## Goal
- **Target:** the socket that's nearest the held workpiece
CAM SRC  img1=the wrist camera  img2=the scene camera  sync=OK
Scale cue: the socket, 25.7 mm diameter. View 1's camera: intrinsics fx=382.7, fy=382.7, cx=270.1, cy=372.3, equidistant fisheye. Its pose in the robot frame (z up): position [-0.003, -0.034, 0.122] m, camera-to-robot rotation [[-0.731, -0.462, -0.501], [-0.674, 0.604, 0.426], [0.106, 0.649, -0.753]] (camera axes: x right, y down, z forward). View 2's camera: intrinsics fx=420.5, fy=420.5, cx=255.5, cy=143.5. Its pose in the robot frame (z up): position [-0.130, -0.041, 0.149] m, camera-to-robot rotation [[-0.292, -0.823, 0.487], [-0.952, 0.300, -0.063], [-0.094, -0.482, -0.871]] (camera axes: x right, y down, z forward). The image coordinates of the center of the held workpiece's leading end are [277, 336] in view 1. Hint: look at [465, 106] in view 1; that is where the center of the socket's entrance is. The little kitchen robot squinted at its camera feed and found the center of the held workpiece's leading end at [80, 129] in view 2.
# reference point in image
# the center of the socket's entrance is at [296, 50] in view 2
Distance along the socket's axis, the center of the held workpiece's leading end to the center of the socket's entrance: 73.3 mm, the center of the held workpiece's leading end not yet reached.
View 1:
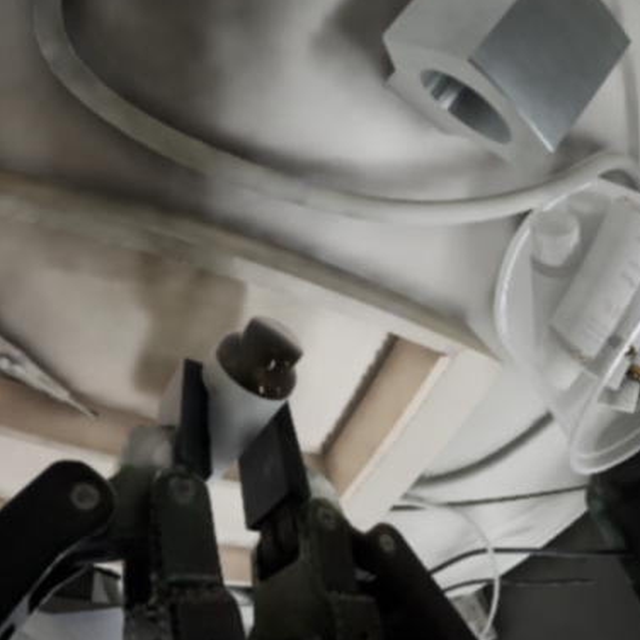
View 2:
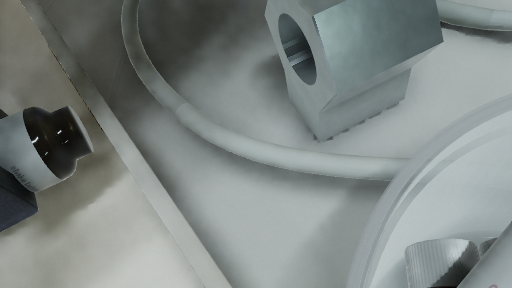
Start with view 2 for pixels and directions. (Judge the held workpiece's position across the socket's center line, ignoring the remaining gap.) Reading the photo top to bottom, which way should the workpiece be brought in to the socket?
Toward the bottom
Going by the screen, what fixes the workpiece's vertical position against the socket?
Bring it lower
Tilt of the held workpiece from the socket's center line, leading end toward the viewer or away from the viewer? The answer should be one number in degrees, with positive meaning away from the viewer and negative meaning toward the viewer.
1.5
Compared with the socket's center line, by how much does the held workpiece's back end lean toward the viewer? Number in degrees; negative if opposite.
1.5
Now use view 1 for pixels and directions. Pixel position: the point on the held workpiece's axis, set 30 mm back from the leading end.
[222, 412]
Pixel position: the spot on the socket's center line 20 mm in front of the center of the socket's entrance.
[417, 167]
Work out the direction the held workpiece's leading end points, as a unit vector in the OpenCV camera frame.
[0.52, -0.70, -0.49]
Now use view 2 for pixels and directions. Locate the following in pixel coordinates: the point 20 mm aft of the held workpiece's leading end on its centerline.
[16, 157]
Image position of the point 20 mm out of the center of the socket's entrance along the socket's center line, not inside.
[243, 75]
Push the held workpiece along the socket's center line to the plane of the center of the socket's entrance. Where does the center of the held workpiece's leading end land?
[289, 32]
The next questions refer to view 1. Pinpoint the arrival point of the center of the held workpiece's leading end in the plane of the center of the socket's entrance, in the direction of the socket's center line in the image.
[463, 95]
